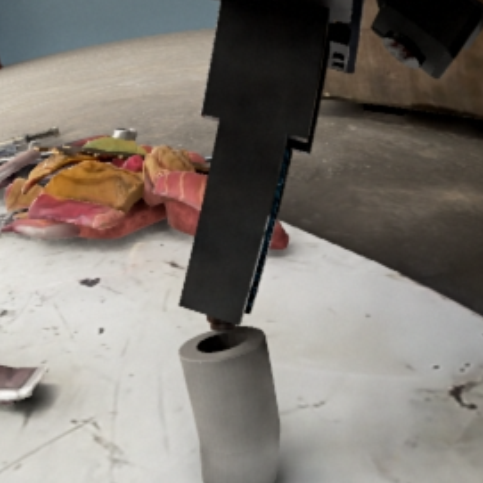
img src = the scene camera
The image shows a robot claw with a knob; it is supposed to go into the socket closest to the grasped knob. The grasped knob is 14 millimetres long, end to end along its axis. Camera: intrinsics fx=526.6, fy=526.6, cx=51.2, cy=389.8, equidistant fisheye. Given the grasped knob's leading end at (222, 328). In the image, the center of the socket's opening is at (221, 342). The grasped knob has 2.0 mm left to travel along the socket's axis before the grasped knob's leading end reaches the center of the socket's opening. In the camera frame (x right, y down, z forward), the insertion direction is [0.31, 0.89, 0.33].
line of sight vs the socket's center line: 71°
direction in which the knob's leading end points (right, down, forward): [0.10, 0.96, 0.25]
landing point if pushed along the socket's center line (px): (224, 335)

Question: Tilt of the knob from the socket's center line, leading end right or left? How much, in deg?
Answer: left, 11°

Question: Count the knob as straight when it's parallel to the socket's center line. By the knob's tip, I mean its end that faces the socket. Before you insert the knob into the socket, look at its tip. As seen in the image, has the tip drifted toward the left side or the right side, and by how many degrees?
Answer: The left side, 11 degrees

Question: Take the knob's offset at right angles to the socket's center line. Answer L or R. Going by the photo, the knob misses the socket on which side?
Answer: R

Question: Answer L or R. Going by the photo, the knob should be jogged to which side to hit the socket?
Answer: L

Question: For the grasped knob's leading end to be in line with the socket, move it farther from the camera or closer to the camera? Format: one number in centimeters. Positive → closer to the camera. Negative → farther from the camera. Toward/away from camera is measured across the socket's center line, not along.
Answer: 0.50

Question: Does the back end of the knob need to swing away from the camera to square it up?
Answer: No
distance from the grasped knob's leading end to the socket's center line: 0.51 cm
